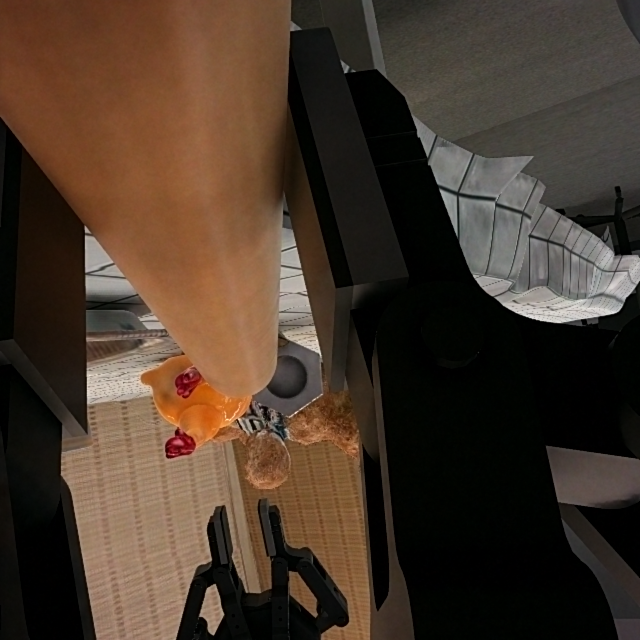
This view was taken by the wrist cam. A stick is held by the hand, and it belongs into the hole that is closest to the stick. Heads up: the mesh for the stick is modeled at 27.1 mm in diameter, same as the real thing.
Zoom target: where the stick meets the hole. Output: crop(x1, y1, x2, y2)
crop(160, 260, 360, 460)
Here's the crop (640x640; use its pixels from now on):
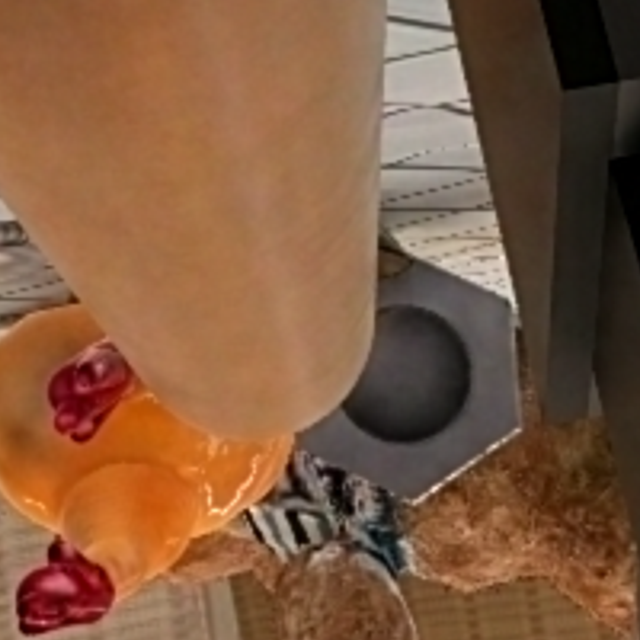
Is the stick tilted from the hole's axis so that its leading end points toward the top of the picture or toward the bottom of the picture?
Down
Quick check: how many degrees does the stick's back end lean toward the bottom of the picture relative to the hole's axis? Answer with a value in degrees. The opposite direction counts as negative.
-6
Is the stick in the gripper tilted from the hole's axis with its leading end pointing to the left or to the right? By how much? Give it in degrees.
5 degrees left
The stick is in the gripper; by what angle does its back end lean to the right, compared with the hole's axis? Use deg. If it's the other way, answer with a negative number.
5
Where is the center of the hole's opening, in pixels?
x=402, y=373
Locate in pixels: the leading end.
x=252, y=320
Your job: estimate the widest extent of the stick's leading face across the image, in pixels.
246
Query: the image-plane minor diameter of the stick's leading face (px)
239
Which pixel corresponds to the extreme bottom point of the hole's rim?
x=401, y=443
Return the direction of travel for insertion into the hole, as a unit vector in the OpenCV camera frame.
[0.02, 0.11, 0.99]
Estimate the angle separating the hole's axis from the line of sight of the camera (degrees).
4
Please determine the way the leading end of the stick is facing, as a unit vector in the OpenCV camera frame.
[-0.07, 0.21, 0.98]
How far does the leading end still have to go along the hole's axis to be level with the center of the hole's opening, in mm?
Can't tell exactly from nearly end-on: roughly 221 to 271 mm. A side view would help.
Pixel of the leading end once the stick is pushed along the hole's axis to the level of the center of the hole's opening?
x=403, y=372
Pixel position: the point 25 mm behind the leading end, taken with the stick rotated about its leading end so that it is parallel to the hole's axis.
x=217, y=308
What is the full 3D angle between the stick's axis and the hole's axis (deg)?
8
